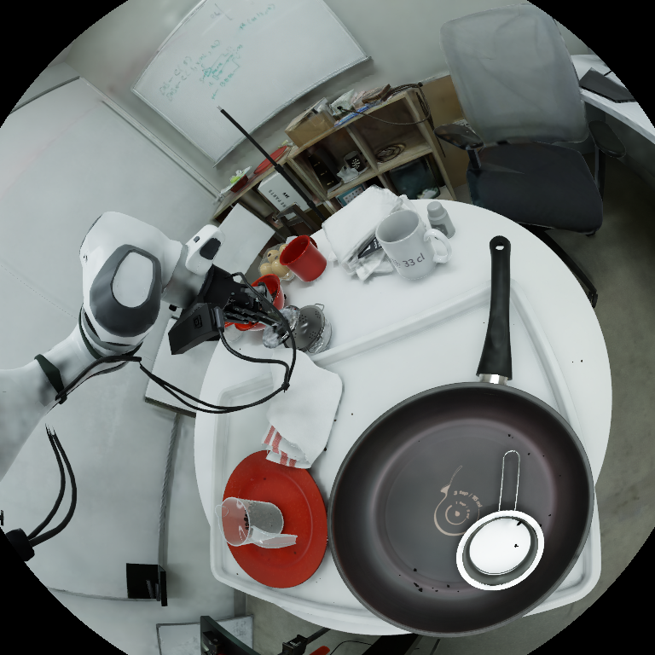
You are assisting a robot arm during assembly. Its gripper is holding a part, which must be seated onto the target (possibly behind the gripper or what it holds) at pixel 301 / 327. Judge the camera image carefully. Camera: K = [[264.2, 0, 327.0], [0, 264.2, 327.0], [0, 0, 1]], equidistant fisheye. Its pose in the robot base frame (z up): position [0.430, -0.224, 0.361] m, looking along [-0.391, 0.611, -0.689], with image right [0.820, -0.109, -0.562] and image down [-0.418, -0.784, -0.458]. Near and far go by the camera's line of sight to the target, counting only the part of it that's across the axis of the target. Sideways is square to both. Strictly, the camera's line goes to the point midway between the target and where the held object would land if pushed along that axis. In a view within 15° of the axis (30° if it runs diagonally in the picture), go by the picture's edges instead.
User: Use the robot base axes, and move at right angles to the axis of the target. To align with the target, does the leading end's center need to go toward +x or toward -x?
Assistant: +x
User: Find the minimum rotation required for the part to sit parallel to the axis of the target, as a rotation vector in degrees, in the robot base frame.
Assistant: [7, 1, 0]
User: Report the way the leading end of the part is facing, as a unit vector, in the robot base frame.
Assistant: [0.02, -0.11, -0.99]
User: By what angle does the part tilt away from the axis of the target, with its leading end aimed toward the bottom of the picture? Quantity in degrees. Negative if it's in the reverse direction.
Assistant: 3
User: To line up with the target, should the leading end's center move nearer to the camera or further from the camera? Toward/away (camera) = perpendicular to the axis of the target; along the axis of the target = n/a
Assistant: Nearer
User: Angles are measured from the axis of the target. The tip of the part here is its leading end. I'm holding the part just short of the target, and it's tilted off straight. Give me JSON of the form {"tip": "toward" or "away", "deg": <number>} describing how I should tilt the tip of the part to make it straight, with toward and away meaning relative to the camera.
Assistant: {"tip": "away", "deg": 6}
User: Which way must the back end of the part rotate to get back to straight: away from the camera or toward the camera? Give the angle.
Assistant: Toward the camera, 6°
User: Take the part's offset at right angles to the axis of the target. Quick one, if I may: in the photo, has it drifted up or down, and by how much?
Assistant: Down, 21.8 mm
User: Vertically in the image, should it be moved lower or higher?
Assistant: Higher
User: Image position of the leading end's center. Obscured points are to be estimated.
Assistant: (280, 326)
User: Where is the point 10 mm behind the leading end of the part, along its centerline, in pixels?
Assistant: (277, 323)
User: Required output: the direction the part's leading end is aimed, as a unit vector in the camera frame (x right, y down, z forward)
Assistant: [0.59, 0.54, 0.61]
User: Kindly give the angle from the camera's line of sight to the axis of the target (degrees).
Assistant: 51 deg
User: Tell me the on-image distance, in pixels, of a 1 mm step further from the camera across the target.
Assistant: 0.3
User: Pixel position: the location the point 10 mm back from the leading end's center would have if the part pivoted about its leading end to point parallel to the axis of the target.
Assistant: (277, 324)
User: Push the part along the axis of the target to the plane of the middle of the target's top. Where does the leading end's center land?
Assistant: (289, 332)
